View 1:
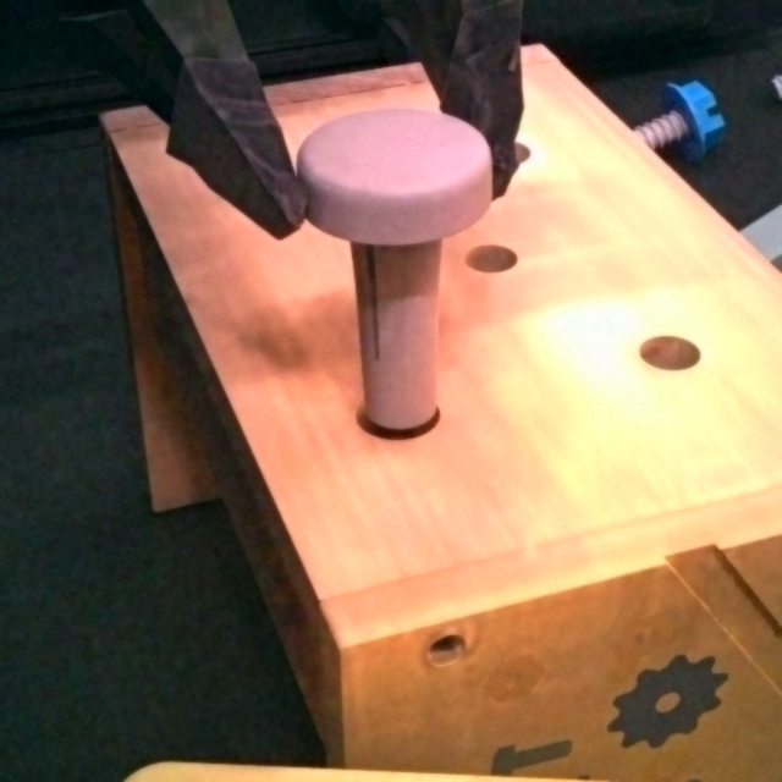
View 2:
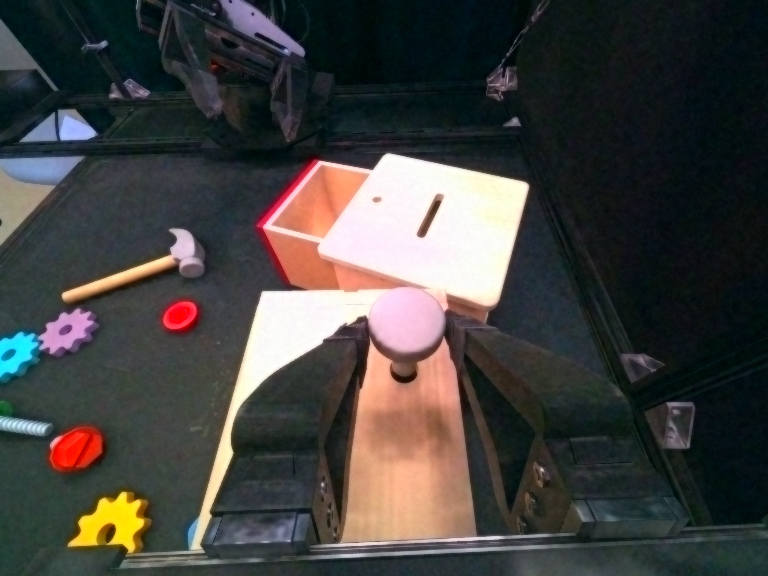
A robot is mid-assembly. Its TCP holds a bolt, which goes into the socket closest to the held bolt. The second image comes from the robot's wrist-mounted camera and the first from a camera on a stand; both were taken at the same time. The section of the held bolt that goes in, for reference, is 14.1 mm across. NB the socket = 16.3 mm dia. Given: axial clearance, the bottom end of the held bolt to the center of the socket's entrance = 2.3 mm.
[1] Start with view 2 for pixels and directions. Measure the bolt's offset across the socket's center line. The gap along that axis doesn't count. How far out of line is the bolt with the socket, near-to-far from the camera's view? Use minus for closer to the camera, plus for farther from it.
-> +1.7 mm
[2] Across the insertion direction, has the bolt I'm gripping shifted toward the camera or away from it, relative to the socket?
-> It has shifted away from the camera.
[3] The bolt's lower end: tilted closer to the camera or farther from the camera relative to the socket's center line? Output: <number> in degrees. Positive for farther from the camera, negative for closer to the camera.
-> +1
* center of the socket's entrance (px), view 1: (397, 414)
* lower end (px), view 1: (400, 409)
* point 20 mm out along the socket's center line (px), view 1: (396, 328)
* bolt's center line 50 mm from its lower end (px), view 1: (394, 176)
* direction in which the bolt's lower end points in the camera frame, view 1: [0.03, 0.81, 0.58]
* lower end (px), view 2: (404, 364)
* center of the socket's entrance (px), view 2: (404, 369)
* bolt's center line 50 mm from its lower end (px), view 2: (406, 323)
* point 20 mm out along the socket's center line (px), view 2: (404, 355)
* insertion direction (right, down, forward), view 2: [0.04, 0.57, 0.82]
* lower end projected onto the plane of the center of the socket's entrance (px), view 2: (404, 366)
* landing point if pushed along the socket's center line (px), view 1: (400, 418)
